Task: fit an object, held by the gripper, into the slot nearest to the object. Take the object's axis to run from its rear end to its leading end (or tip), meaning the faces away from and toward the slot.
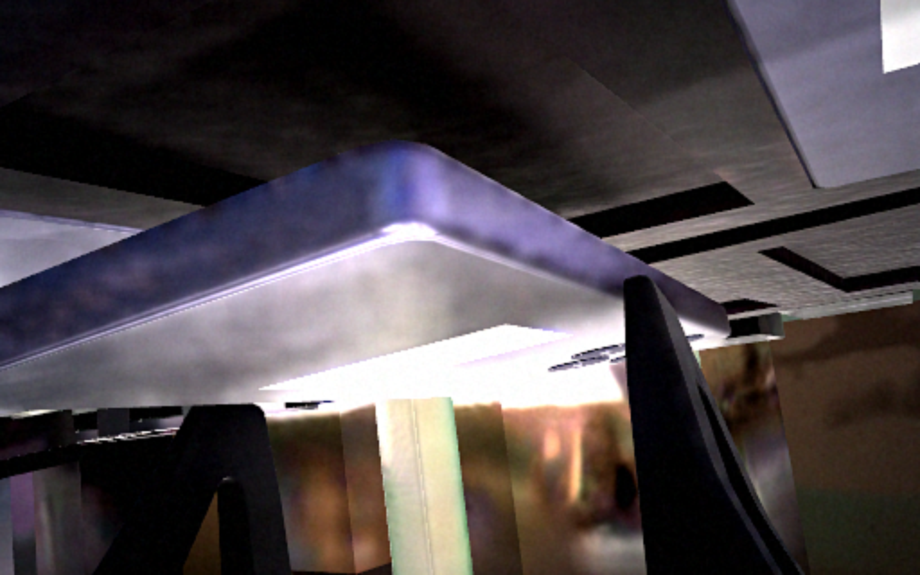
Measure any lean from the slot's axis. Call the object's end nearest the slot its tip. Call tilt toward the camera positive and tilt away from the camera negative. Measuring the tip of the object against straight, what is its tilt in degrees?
-4°
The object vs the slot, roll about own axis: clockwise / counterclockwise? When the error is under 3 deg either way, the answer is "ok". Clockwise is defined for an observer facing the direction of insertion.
clockwise
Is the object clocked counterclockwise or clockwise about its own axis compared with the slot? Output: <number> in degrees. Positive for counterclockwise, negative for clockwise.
-4
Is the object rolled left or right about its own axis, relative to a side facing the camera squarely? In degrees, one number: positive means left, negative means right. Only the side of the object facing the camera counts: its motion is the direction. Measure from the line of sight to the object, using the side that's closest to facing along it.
26
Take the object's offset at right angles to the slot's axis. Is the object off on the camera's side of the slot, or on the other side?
the camera's side
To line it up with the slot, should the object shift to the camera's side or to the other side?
the other side
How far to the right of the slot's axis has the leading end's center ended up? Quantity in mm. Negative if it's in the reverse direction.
-7
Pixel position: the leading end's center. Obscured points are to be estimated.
[450, 316]
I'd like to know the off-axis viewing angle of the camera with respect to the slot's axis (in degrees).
75 deg
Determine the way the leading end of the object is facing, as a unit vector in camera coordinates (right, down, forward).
[-0.18, -0.96, 0.20]
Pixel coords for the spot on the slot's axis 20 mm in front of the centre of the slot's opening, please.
[484, 287]
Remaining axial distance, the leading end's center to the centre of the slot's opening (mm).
25 mm
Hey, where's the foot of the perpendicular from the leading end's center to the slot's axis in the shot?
[488, 314]
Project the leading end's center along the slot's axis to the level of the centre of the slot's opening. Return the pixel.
[434, 183]
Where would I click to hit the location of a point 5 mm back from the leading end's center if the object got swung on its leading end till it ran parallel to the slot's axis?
[454, 344]
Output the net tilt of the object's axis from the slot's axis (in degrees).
5 deg
